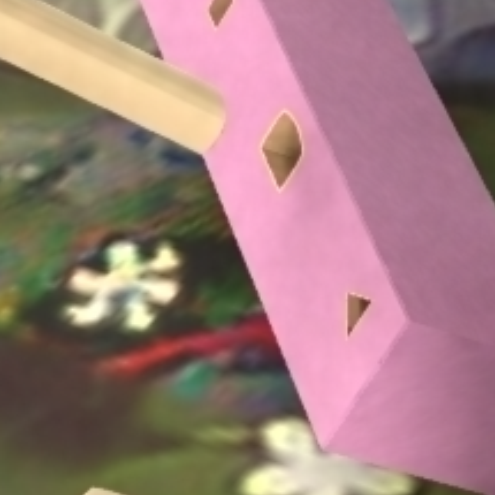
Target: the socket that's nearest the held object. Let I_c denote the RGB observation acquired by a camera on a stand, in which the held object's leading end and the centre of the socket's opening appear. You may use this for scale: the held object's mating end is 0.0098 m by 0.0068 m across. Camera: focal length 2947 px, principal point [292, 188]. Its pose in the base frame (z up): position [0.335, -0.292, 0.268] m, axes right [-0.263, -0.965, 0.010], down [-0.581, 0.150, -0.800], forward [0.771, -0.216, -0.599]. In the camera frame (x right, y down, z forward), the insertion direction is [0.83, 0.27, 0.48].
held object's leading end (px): [214, 120]
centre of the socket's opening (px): [283, 147]
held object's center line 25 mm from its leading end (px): [57, 45]
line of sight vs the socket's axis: 61.4°
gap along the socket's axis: 1.3 cm
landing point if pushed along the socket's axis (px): [291, 145]
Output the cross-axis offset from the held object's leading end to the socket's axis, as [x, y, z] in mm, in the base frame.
[1.6, 0.8, -1.3]
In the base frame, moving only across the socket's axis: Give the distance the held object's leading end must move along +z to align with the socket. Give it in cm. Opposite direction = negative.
-0.1
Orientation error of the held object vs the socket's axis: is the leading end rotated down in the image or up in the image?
down
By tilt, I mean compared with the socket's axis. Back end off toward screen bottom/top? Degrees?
Toward screen top, 6.5°
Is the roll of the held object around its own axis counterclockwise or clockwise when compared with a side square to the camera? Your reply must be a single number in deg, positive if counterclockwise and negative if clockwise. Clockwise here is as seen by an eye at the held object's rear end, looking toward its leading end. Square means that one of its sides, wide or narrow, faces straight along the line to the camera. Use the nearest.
-25.0
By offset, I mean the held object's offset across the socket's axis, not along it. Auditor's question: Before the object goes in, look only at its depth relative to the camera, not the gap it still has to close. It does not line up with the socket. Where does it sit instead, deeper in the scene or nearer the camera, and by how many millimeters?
Nearer the camera, 2 mm
